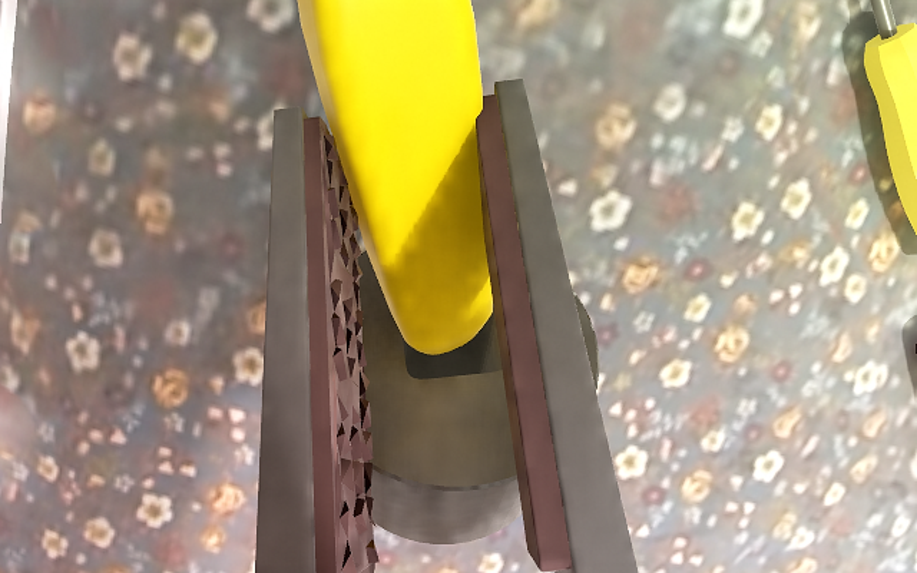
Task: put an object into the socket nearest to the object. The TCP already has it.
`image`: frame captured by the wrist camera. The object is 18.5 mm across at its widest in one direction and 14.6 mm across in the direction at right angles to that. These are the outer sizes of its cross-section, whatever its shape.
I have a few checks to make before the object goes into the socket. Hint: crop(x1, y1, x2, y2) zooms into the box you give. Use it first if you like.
crop(230, 0, 670, 440)
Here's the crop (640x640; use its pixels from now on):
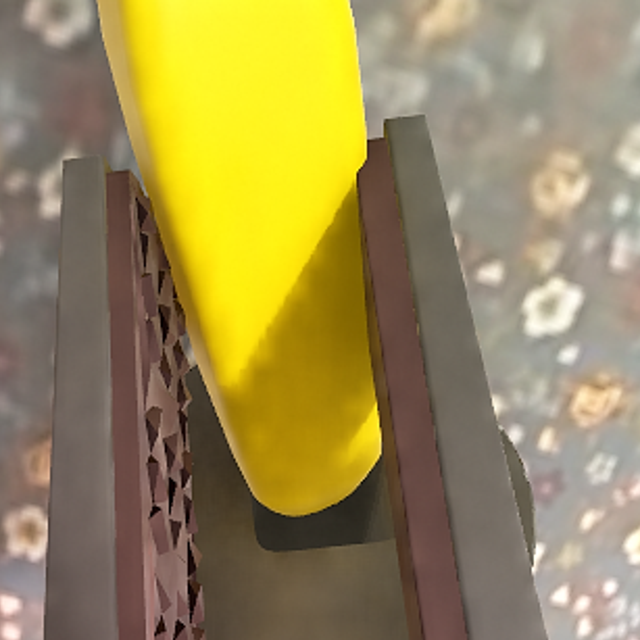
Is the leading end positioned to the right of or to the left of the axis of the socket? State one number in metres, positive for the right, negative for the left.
-0.002
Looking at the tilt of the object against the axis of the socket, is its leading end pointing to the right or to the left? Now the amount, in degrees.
right, 9.4°
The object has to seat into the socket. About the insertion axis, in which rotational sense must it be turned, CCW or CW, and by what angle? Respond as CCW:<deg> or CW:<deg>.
CW:16.3
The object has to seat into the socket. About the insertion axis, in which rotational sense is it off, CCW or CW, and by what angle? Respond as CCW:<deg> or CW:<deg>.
CCW:16.3
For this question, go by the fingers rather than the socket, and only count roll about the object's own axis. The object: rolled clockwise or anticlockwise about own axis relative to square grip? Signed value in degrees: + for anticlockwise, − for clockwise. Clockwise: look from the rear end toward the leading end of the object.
19.8
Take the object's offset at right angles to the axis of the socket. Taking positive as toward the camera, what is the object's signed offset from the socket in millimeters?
+1 mm
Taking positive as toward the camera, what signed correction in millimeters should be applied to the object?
-1 mm
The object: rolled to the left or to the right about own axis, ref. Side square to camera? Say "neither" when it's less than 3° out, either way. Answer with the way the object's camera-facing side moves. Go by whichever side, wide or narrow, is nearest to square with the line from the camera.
right
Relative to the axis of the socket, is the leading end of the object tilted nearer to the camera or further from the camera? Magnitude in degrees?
nearer, 2.6°
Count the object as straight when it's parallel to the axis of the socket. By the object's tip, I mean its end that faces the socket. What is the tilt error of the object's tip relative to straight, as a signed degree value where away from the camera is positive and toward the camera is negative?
-2.6°
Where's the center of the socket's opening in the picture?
(324, 494)
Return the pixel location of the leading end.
(311, 479)
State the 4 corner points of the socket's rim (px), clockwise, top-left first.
(246, 452), (384, 440), (406, 539), (257, 554)
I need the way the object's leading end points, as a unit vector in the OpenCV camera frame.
[0.09, 0.63, 0.77]
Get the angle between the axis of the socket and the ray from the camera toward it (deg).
30.6°
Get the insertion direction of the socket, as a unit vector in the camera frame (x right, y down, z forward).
[-0.07, 0.58, 0.81]
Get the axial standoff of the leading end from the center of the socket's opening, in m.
0.005 m
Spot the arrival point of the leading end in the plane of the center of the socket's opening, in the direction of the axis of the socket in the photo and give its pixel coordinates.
(309, 498)
